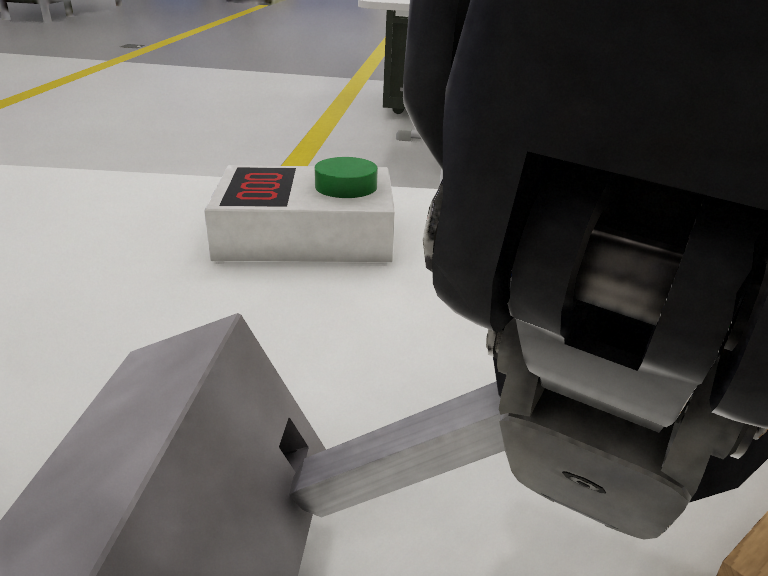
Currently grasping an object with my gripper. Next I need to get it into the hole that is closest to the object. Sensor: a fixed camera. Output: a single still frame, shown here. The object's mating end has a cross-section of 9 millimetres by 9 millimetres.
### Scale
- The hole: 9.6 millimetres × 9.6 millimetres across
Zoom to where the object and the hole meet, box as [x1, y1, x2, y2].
[200, 296, 480, 576]
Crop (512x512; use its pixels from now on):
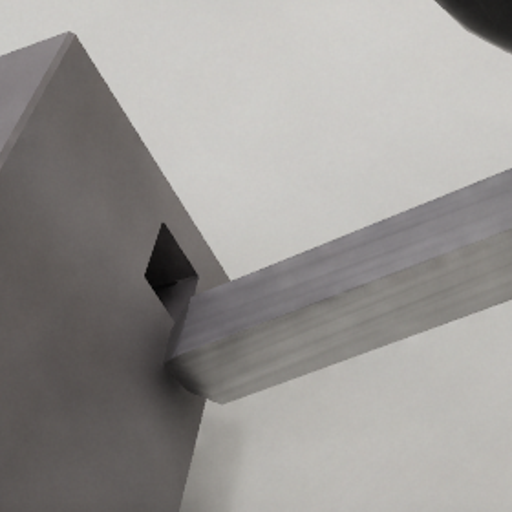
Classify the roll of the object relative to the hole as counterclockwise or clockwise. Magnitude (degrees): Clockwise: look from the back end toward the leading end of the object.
counterclockwise, 3°
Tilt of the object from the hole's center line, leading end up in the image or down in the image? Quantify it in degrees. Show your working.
Leading end at (178, 361)
30 mm back along its center line: (408, 273)
If it were straight, that would be at (421, 298)
The difference has a component of 28.2 px up in the image
At about 9.7 px/mm, that's 28.2 / 9.7 = 2.9 mm
Its back end leans asin(2.9 / 30) = 6° that way, so its leading end points down in the image
=> down, 6°
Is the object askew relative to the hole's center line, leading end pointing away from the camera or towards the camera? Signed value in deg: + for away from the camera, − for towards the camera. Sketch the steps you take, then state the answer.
Leading end at (178, 361)
30 mm back along its center line: (408, 273)
If it were straight, that would be at (421, 298)
The difference has a component of 4.9 px towards the camera
At about 2.71 px/mm, that's 4.9 / 2.71 = 1.8 mm
Its back end leans asin(1.8 / 30) = 3° that way, so its leading end points away from the camera
=> 3
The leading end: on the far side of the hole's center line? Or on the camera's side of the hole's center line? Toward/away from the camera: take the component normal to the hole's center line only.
camera's side
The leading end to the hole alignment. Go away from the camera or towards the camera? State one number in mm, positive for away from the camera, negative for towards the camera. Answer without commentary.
4.0
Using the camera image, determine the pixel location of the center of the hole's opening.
(172, 276)
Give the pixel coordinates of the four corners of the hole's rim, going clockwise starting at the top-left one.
(162, 220), (199, 276), (182, 334), (143, 276)
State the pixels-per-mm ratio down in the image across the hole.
8.5
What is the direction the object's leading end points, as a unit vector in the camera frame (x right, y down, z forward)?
[-0.86, 0.41, 0.31]
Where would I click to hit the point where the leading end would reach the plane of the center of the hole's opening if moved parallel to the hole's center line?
(174, 362)
